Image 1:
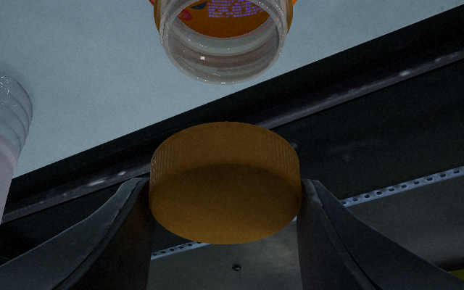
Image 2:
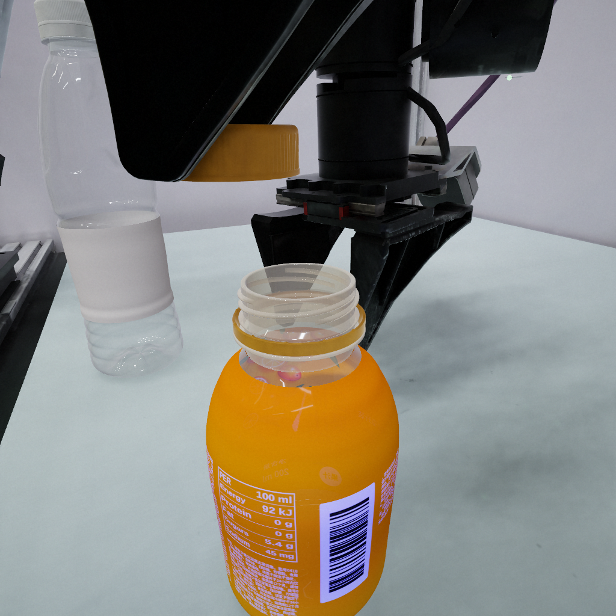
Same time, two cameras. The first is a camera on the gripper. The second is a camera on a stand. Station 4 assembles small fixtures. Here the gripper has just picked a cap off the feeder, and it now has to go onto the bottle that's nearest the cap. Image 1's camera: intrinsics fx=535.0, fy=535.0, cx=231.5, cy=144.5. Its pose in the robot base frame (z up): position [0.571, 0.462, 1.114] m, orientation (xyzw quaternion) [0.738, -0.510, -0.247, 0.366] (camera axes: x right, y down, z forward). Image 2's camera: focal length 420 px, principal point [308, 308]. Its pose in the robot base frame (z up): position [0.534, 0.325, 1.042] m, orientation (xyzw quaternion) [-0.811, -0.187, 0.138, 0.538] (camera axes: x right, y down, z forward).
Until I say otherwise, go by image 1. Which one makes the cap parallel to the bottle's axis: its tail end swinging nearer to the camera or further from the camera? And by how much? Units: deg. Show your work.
If it were straight, the cap would be seen about 55° from end-on
It's seen about 53° from end-on
Its tail end leans 55 - 53 = 2° nearer to the camera, so its leading end points further from the camera
Final answer: 2 degrees further
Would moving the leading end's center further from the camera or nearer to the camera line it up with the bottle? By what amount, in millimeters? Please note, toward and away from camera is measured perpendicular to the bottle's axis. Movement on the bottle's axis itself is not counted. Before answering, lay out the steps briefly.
Image 1: leading end at [225, 170], bottle at [223, 43]
Image 2: leading end at [225, 172], bottle at [298, 278]
Let g be the gap along the axis, d the offset away from image 1's camera, and s the offset to the right in image 1
s ≈ 0.4 mm
In image 1 it looks 33.6 mm out along the axis: 0.66 g + 0.75 d = 33.6
In image 2 it looks 28.8 mm out along the axis: 0.95 g + 0.05 d - 0.32 s = 28.8
Solving: g = 29.5 mm, d = 18.9 mm
Final answer: 18.9 mm nearer
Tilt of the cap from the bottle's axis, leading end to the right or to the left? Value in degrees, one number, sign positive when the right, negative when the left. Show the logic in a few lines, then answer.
Leading end at [225, 170]
10 mm back along its center line: [225, 202]
If it were straight, that would be at [225, 203]
The difference has a component of 0.5 px to the right
At about 3.9 px/mm, that's 0.5 / 3.9 = 0.1 mm
Its tail end leans asin(0.1 / 10) = 1° that way, so its leading end points to the left
Final answer: -1
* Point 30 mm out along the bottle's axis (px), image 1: [223, 127]
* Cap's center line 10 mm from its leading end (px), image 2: [222, 132]
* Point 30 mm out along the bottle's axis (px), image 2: [294, 170]
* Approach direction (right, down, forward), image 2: [0.02, 0.92, 0.38]
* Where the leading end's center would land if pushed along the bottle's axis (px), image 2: [235, 278]
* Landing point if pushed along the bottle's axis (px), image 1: [224, 90]
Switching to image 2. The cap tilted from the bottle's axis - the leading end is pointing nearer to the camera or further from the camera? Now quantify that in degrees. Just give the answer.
1 degree further
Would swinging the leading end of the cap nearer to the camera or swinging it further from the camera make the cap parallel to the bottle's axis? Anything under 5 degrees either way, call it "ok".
ok
